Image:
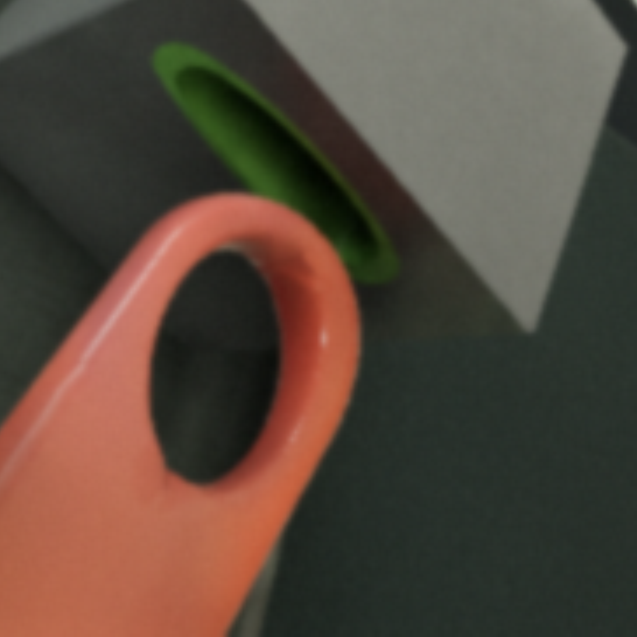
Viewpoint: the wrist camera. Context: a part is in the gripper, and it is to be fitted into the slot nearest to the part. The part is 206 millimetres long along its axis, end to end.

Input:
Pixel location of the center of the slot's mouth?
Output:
[280, 168]
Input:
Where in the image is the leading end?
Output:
[302, 233]
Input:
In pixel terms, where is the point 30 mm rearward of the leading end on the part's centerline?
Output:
[119, 551]
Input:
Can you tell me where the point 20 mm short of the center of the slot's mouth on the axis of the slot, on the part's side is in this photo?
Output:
[170, 354]
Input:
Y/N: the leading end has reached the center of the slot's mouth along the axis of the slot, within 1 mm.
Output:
no
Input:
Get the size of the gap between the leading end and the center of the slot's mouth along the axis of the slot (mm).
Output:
3 mm
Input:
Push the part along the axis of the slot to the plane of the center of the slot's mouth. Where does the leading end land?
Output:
[317, 205]
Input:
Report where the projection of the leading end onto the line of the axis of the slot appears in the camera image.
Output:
[264, 195]
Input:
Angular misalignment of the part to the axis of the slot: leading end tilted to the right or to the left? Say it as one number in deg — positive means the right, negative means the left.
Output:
1
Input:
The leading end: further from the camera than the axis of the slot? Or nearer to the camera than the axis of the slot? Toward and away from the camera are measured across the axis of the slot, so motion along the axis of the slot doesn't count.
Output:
further
